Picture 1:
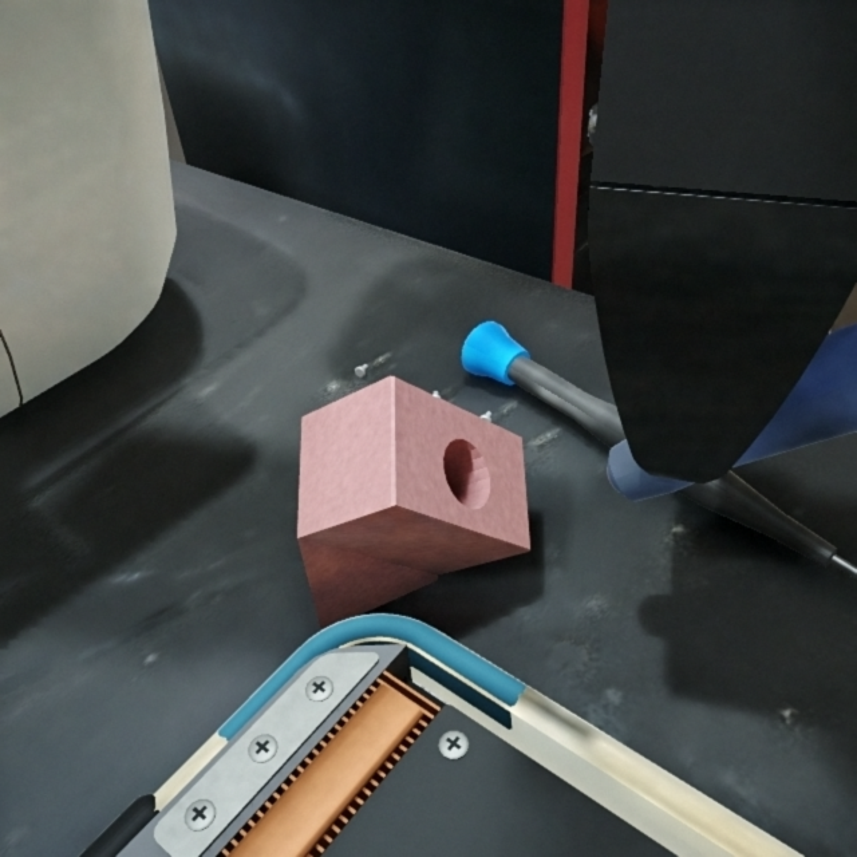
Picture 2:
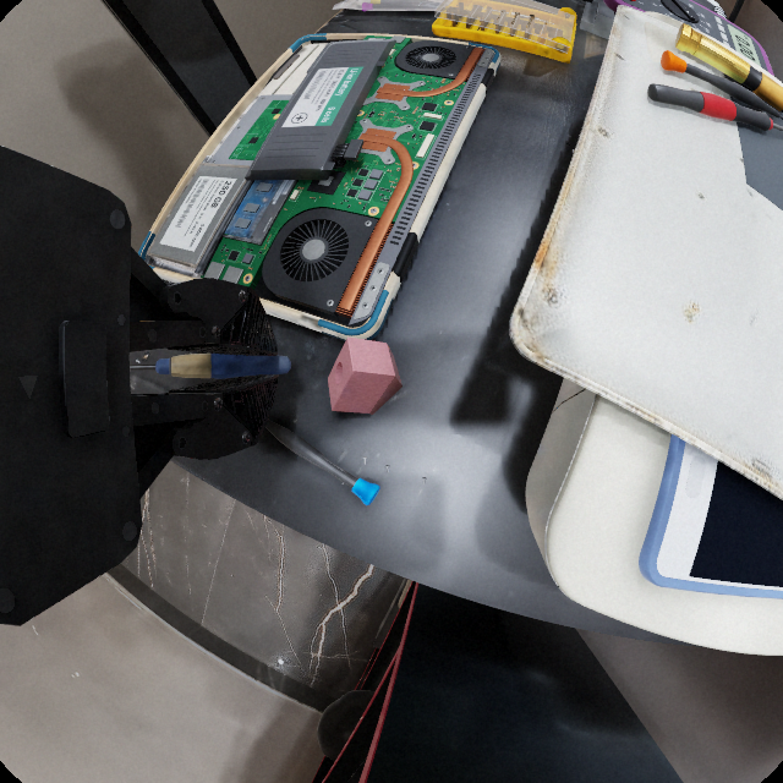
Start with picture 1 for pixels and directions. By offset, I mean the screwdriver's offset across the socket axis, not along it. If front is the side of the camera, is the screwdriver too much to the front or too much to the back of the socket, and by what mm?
Too much to the back, 1.7 mm.

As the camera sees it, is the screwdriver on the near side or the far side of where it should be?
the far side

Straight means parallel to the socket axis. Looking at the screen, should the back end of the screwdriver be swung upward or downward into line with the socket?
downward

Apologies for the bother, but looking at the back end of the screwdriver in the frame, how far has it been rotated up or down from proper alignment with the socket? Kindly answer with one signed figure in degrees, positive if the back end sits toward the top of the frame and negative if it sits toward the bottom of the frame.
+5°

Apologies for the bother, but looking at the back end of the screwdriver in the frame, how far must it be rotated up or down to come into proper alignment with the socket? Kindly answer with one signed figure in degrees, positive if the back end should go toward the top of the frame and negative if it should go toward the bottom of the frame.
-5°

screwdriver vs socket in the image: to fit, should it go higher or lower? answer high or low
high

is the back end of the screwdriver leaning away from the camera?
yes
